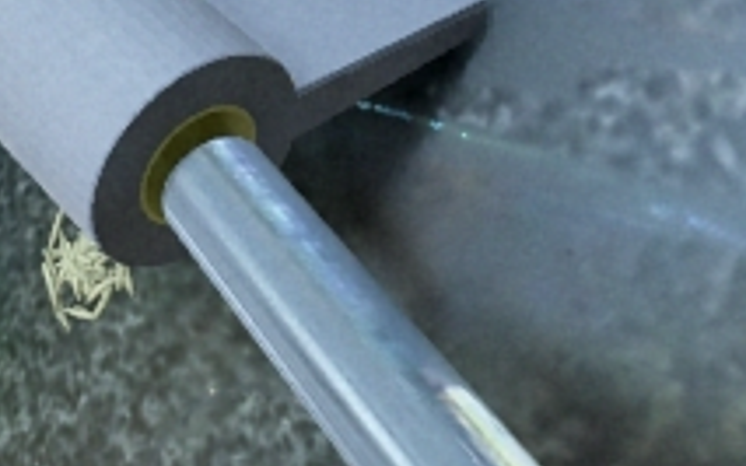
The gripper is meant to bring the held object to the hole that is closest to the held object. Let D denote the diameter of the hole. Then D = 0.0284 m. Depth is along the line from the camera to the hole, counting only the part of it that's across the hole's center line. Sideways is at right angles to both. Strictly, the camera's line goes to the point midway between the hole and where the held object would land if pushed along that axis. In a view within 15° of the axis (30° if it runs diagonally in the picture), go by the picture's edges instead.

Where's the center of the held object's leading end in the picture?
(213, 185)
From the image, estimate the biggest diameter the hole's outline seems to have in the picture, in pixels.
132
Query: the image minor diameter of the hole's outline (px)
76
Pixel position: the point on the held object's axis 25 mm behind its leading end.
(275, 261)
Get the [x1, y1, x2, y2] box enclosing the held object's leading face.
[160, 135, 264, 232]
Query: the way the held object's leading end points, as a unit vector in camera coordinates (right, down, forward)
[-0.49, -0.63, 0.61]
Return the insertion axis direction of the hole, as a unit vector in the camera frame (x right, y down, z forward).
[-0.62, -0.62, 0.47]
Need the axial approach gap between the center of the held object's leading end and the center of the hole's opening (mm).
14.1
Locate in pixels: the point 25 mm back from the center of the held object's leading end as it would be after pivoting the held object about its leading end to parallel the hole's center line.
(292, 261)
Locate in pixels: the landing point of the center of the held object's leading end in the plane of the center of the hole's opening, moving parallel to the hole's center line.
(172, 146)
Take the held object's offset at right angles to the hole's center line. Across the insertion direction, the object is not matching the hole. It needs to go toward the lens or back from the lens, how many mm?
Back from the lens, 12.2 mm.
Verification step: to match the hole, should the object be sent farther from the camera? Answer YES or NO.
YES
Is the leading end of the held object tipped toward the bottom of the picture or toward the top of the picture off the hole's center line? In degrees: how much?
5° up
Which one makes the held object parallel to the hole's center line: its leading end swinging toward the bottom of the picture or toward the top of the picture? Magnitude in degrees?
5° down
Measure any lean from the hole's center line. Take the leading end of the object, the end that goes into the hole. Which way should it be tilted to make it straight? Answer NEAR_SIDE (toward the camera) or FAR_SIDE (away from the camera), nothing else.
NEAR_SIDE
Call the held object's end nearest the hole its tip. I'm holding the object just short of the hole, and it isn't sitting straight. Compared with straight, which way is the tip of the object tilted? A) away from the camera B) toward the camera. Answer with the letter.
A
